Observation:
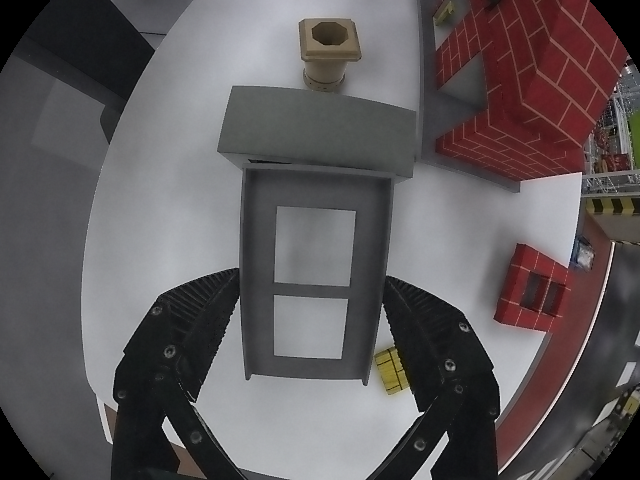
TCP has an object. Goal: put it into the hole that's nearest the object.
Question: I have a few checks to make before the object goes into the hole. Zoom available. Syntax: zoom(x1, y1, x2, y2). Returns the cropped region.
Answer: zoom(140, 90, 530, 480)
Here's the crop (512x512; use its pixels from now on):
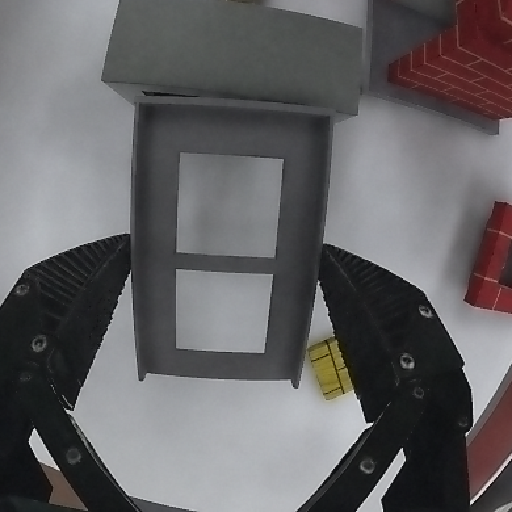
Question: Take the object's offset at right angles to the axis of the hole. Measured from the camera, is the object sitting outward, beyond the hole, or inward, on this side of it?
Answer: Inward
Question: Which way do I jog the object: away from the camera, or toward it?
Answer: away
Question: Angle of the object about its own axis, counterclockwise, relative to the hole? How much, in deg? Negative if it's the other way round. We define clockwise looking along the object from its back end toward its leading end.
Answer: 1.2
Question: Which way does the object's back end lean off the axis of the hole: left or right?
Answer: Right
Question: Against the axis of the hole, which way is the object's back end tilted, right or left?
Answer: Right
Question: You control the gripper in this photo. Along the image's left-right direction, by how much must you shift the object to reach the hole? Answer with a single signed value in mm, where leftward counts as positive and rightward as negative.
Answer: +3 mm
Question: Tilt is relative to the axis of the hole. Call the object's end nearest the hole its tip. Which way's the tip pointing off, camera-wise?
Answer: Toward the camera.
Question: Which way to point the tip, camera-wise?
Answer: Away from the camera.
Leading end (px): [235, 103]
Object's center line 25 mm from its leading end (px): [231, 163]
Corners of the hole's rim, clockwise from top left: [141, 90], [314, 114], [300, 122], [152, 102]
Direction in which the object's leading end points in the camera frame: [0.06, -0.99, -0.14]
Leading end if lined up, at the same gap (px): [226, 113]
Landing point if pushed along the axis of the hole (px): [236, 95]
